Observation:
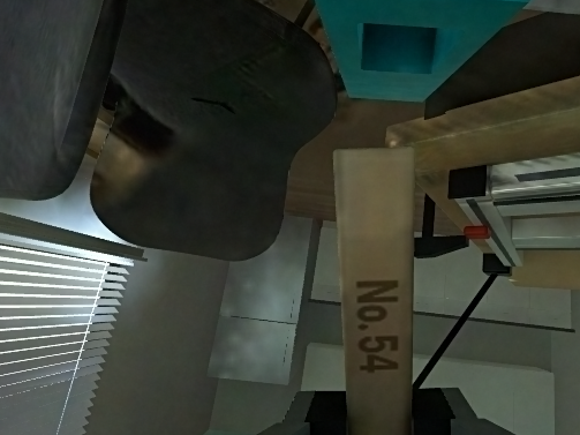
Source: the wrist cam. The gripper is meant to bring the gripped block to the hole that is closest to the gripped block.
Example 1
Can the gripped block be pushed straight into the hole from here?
Not yet. Swing the gripped block's tail end 5 degrees left and 3 degrees away from the camera, pivoting on its leading end. Move the gripped block 5 mm right and 4 mm towards the camera. Then slide it straight in.
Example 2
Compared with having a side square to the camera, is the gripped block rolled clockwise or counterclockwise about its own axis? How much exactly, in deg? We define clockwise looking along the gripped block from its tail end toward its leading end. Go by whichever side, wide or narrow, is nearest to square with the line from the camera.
2 degrees clockwise
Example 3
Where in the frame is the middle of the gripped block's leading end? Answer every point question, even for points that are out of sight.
(372, 151)
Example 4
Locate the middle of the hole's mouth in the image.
(402, 54)
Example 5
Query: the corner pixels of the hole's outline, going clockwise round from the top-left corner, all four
(356, 22), (466, 30), (431, 74), (361, 69)
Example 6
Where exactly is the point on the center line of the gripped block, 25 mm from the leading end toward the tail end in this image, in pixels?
(374, 258)
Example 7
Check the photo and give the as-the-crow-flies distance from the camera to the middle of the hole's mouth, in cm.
6.7 cm
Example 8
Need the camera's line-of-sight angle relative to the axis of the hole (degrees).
74
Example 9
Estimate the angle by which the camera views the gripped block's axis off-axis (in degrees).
87
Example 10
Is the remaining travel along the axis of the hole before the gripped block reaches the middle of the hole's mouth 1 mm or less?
No
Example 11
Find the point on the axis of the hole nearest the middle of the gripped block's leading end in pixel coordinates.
(394, 153)
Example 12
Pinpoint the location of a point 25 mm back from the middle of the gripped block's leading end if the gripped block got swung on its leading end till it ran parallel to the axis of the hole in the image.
(365, 256)
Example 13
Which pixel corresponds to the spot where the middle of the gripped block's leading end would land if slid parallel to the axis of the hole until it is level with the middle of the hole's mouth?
(378, 59)
